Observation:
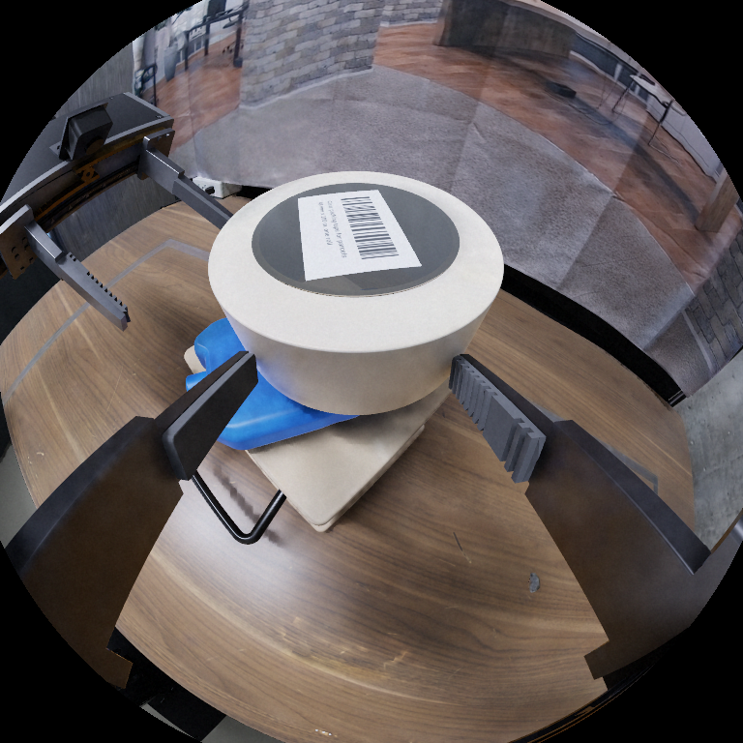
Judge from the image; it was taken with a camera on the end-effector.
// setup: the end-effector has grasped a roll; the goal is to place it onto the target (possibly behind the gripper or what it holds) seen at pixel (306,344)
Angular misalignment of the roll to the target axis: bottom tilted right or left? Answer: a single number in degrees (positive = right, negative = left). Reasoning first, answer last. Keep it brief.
Bottom at (355, 304)
30 mm back along its center line: (355, 258)
If it were straight, that would be at (364, 254)
The difference has a component of 8.5 px left
At about 2.29 px/mm, that's 8.5 / 2.29 = 3.7 mm
Its back end leans asin(3.7 / 30) = 7° that way, so its bottom points right
So: 7
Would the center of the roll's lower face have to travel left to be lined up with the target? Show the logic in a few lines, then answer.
Bottom at (355, 304), target at (306, 344)
Gap along the axis ≈ 27.3 mm
Pushed straight on, it lands at (350, 338)
Its miss has a component of 43.9 px right
Scale that way ≈ 1.74 px/mm
Offset = 43.9 / 1.74 = 25.2 mm
So: yes
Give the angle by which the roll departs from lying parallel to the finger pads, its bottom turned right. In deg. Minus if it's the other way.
1
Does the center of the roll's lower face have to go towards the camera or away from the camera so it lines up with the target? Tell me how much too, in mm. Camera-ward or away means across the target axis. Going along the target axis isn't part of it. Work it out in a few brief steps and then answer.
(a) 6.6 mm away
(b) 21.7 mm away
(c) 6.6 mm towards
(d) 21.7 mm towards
Bottom at (355, 304), target at (306, 344)
Gap along the axis ≈ 27.3 mm
Pushed straight on, it lands at (350, 338)
Its miss has a component of 8.9 px away from the camera
Scale that way ≈ 1.34 px/mm
Offset = 8.9 / 1.34 = 6.6 mm
So: c
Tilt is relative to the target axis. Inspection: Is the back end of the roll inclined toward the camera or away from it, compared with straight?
The back end is inclined 6° toward the camera.
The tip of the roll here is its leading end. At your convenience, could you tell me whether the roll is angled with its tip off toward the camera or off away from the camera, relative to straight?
Away
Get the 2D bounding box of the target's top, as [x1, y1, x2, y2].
[195, 285, 434, 437]
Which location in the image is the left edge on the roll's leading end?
(245, 307)
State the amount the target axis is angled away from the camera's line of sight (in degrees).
39
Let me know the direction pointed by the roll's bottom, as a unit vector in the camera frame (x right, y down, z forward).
[-0.04, 0.47, 0.88]
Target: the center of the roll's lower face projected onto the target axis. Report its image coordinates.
(305, 309)
